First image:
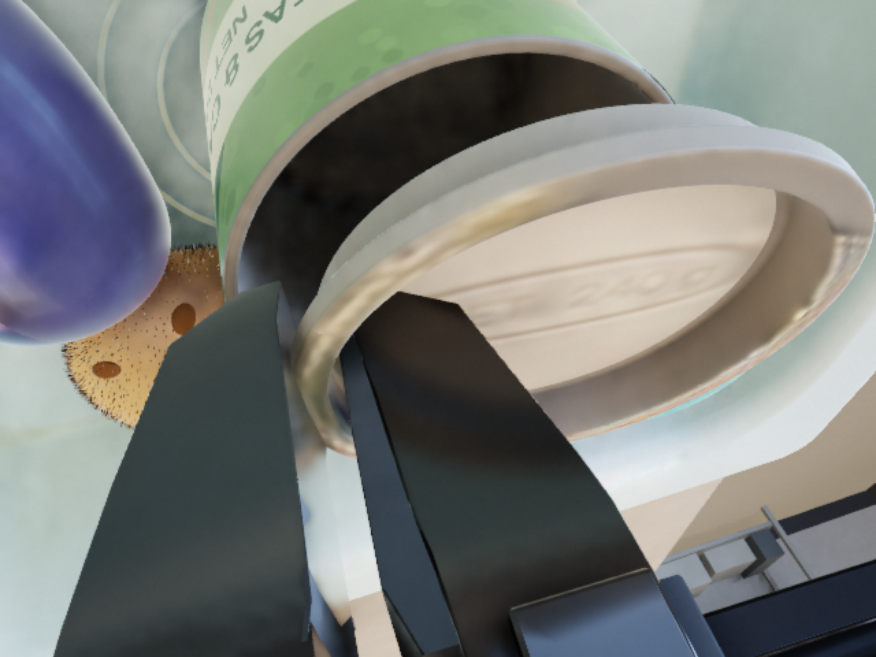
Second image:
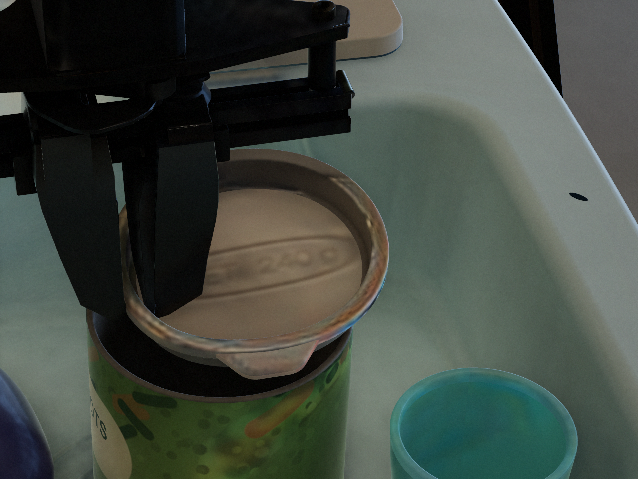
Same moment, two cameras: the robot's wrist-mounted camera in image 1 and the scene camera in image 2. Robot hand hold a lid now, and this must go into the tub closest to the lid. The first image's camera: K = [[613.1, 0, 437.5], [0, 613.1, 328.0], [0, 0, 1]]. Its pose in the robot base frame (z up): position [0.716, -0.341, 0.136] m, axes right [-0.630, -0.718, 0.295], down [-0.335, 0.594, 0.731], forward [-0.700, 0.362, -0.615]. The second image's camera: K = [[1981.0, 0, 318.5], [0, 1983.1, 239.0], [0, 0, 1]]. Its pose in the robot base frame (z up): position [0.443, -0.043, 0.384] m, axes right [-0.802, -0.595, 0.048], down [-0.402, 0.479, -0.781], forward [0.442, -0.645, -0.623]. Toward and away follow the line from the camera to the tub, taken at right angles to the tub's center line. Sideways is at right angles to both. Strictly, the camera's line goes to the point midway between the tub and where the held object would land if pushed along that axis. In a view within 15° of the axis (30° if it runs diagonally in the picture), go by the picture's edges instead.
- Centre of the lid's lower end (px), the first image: (547, 292)
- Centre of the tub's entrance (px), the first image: (472, 274)
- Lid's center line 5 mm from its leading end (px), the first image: (560, 326)
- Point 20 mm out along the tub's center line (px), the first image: (531, 396)
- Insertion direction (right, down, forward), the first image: [-0.30, -0.73, 0.62]
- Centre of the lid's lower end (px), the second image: (249, 275)
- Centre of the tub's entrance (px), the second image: (220, 309)
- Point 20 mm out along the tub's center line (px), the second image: (222, 242)
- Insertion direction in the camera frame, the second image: [-0.05, 0.78, 0.62]
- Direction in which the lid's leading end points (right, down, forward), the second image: [0.00, 0.66, 0.75]
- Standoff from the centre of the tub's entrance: 8 mm
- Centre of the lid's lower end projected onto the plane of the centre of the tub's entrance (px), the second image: (248, 300)
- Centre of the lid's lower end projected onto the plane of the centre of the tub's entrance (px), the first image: (523, 252)
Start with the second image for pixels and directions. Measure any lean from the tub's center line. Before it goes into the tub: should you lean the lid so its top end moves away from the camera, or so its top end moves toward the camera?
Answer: away
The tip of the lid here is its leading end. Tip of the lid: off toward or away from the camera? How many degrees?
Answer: Away, 9.8°
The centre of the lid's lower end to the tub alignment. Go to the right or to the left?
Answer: Left
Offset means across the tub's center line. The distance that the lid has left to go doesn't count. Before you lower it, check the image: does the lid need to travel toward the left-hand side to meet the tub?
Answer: Yes
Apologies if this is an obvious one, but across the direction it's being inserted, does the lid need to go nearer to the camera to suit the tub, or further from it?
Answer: nearer
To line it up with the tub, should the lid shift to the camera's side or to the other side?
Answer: the camera's side
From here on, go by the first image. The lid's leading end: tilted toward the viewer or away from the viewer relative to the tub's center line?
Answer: Toward
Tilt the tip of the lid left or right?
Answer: Left
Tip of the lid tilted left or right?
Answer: Right
